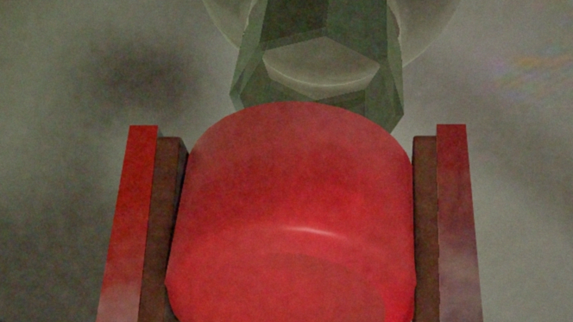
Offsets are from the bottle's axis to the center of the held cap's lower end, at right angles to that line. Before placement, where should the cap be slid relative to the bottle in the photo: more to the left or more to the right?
It should be slid more to the right.
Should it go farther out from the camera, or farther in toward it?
Farther in toward the camera, 3.0 mm.
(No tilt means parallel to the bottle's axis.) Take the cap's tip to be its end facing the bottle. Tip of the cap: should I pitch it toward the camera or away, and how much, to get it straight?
Away, 12°
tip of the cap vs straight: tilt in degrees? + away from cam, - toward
-12°
